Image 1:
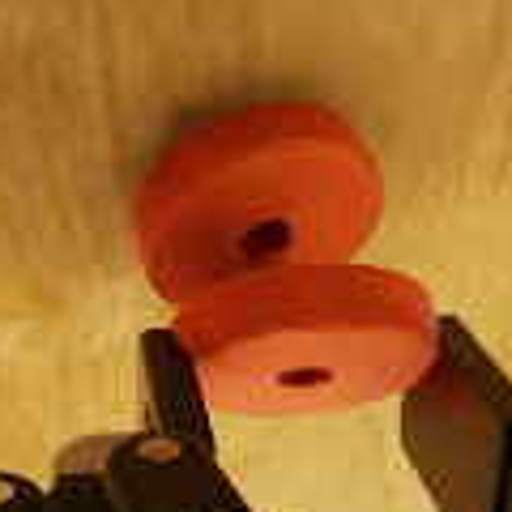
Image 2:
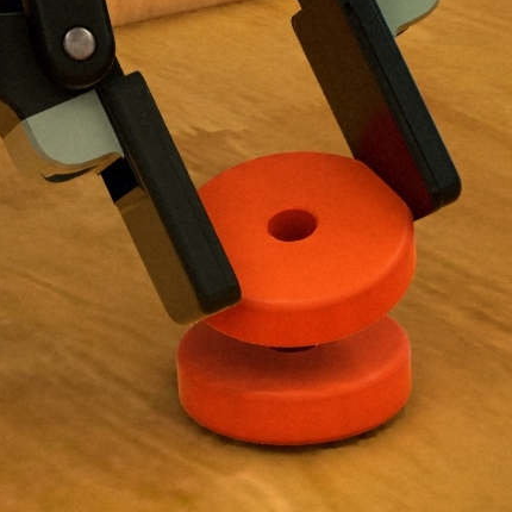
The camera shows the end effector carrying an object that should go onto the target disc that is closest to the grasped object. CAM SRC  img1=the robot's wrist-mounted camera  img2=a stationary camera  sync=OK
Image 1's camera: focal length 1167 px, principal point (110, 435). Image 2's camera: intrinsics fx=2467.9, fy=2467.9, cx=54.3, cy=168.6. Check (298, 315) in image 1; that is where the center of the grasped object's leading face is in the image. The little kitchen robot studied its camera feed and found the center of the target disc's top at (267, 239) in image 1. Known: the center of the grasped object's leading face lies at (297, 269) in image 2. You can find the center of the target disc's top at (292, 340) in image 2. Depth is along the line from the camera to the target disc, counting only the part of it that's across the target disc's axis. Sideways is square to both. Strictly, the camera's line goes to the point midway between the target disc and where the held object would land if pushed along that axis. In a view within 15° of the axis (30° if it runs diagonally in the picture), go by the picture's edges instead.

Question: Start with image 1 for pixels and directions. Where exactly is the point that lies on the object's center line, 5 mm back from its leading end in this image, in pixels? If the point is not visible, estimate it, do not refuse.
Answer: (301, 348)
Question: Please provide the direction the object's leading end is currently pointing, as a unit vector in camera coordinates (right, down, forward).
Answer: [-0.05, -0.96, 0.29]
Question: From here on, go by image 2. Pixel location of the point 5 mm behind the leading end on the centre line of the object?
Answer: (294, 245)
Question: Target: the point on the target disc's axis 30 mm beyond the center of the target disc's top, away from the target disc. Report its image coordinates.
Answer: (284, 167)
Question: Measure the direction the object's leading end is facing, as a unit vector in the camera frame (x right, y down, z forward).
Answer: [0.15, 0.77, 0.62]
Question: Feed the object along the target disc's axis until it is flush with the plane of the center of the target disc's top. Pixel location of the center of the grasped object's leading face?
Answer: (300, 344)
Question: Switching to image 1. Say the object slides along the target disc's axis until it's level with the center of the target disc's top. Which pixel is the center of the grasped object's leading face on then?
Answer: (268, 247)
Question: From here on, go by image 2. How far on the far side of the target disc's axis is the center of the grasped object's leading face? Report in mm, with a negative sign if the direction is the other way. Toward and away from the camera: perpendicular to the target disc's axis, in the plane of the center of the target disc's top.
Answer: -1
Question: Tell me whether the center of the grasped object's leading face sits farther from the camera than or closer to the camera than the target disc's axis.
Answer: closer
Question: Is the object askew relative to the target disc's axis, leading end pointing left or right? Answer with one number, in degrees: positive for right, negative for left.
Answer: 3
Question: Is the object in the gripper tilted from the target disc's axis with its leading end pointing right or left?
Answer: right
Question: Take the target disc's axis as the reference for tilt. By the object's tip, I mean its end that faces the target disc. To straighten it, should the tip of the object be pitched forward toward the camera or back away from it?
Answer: The tip should be pitched forward toward the camera.
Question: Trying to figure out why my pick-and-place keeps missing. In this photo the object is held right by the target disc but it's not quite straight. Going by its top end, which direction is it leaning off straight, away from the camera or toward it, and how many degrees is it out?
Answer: Toward the camera, 18°
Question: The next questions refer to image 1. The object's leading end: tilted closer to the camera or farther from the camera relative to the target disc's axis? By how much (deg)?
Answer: closer, 9°
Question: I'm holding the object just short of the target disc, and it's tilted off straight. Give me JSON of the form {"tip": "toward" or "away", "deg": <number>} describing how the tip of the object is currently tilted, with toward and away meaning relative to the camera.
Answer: {"tip": "toward", "deg": 9}
